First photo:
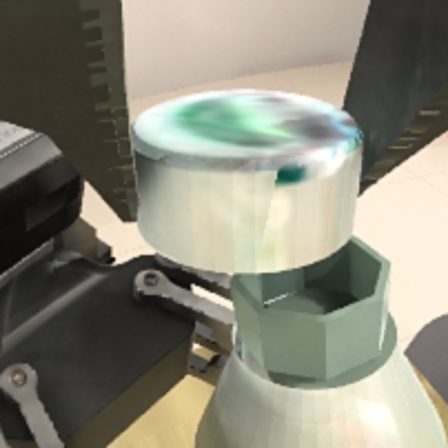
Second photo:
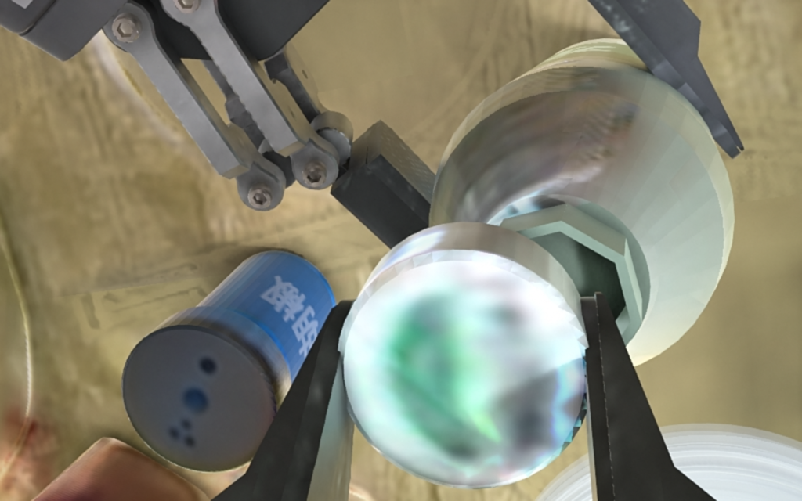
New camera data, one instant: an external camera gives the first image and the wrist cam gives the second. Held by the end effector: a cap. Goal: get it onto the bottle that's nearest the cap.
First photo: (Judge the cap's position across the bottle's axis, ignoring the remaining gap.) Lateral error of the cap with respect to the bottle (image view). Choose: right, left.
Left

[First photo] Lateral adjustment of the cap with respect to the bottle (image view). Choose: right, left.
Right

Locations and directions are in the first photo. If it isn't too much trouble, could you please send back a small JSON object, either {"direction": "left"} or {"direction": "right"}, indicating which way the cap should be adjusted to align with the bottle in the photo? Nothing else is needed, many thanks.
{"direction": "right"}

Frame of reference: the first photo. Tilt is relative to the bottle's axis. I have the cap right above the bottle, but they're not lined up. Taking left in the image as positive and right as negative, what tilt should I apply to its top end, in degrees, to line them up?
6°

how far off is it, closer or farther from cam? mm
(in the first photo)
closer, 1.6 mm

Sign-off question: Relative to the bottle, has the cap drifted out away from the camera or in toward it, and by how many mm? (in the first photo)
In toward the camera, 1.6 mm
